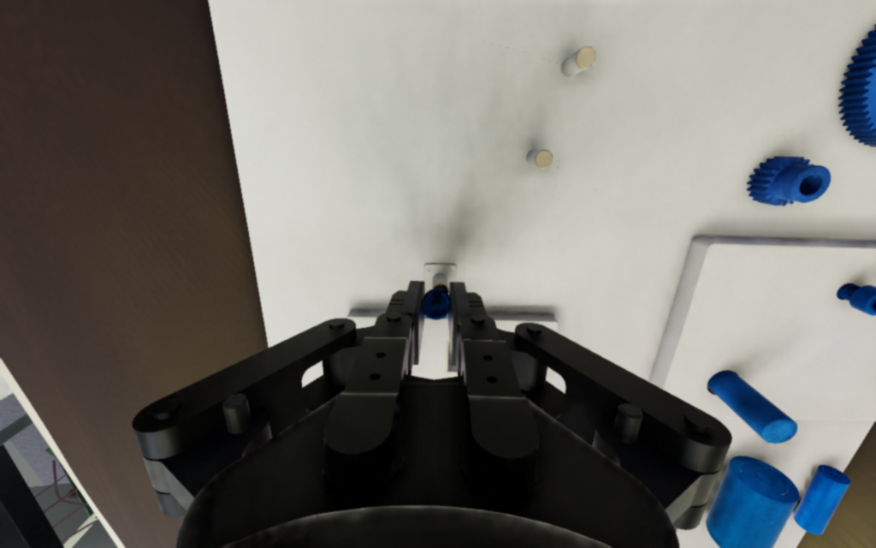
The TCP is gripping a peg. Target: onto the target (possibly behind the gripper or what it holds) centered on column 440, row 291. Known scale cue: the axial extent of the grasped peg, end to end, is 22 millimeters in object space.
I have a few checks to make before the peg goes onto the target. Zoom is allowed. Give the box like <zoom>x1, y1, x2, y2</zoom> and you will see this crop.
<zoom>400, 260, 500, 360</zoom>
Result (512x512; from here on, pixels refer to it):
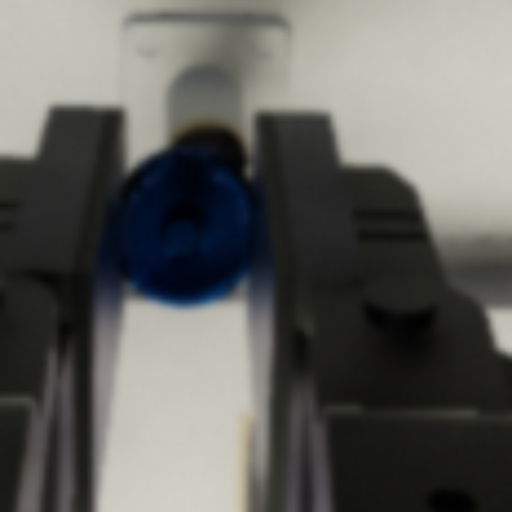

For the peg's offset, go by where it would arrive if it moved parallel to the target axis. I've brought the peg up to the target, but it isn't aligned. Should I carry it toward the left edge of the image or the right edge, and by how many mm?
The right edge, 2 mm

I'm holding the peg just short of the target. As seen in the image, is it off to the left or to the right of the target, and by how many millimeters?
To the left, 2 mm

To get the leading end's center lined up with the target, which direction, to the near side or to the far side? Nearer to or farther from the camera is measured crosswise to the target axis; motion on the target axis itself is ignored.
Near side

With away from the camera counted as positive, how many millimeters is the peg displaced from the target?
4 mm

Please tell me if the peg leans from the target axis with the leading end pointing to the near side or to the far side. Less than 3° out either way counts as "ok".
Far side

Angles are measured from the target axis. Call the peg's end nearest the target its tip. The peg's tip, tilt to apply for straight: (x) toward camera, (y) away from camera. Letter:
x
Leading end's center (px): [188, 217]
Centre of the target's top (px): [207, 161]
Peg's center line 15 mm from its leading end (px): [186, 230]
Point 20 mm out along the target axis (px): [207, 256]
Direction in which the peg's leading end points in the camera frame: [0.01, 0.01, 1.00]
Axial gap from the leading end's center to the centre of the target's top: 3 mm
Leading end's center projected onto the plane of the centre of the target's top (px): [188, 202]
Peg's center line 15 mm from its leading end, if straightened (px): [186, 291]
